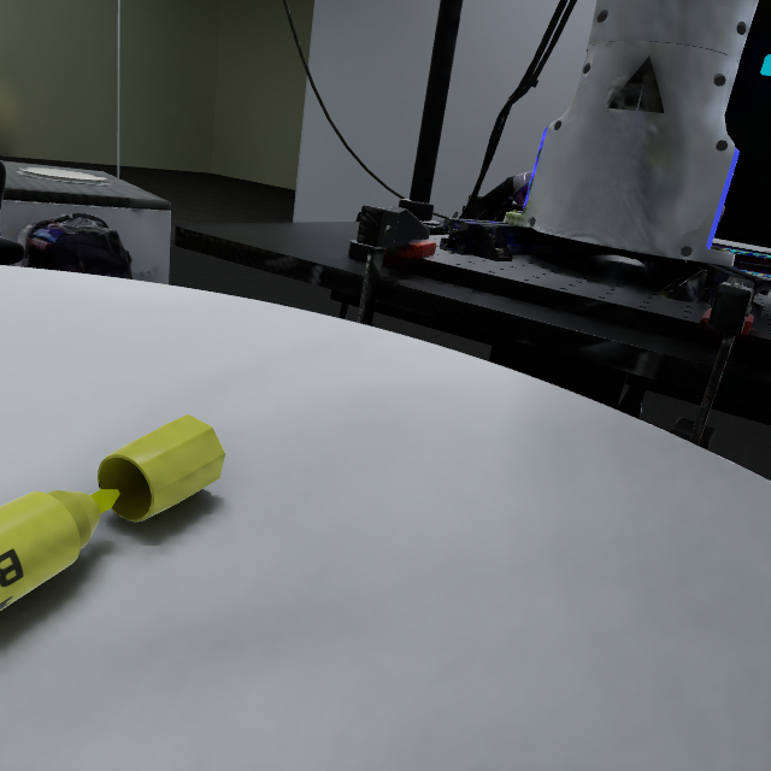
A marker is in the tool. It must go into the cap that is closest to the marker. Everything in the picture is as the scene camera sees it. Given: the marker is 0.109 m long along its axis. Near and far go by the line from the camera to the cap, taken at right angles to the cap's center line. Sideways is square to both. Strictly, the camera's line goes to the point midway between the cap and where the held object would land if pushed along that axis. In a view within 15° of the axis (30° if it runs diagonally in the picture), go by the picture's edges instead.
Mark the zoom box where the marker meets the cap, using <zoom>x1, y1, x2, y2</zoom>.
<zoom>0, 410, 220, 630</zoom>
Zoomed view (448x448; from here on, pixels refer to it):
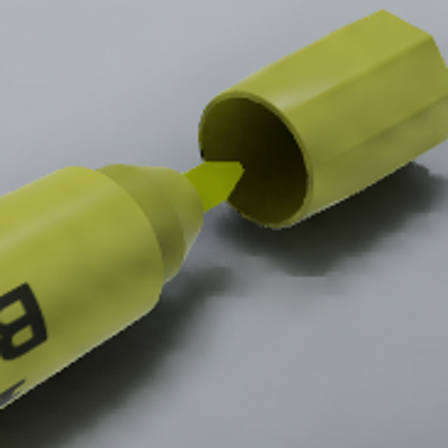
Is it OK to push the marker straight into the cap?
Yes. It's lined up and straight, so guide it straight in.
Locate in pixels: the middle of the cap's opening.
(253, 160)
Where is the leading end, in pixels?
(230, 171)
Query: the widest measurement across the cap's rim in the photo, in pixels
137
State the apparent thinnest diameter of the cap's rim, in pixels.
92
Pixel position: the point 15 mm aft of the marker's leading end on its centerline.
(110, 237)
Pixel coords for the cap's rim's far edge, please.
(214, 182)
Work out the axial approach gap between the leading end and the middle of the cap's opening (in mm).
2.6
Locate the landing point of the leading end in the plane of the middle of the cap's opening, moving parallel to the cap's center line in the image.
(249, 161)
